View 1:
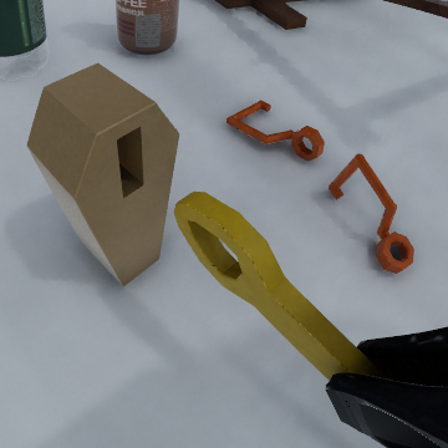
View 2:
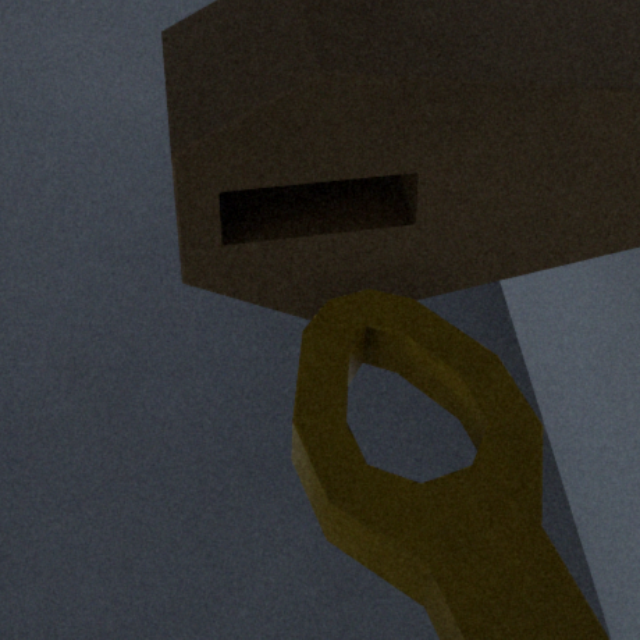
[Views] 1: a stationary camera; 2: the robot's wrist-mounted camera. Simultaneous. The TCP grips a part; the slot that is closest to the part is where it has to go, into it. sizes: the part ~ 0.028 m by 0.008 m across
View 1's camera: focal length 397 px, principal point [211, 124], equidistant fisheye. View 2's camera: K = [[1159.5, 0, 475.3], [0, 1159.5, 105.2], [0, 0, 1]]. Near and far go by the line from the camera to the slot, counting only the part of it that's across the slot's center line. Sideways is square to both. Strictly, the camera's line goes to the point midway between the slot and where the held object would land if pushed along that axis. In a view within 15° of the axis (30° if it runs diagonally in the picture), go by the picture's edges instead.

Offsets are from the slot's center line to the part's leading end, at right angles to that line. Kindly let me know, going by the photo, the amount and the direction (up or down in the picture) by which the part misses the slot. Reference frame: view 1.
Up, 2 mm

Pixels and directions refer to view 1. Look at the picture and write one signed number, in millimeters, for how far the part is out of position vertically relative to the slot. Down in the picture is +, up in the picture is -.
-2 mm

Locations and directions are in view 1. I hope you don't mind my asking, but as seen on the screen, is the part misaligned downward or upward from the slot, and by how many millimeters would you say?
Upward, 2 mm

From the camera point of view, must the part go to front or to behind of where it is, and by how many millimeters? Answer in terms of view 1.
To front, 1 mm

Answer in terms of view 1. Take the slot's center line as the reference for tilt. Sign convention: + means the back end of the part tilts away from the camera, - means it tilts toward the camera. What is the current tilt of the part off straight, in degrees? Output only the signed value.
+9

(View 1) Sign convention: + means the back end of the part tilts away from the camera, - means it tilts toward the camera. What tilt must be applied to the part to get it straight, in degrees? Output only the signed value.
-9

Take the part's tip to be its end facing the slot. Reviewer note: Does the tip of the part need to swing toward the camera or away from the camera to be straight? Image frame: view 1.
The tip needs to swing 9° away from the camera.

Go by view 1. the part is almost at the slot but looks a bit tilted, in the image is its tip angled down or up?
its tip is angled up.

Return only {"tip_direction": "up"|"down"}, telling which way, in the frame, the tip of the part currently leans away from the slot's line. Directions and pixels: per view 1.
{"tip_direction": "up"}
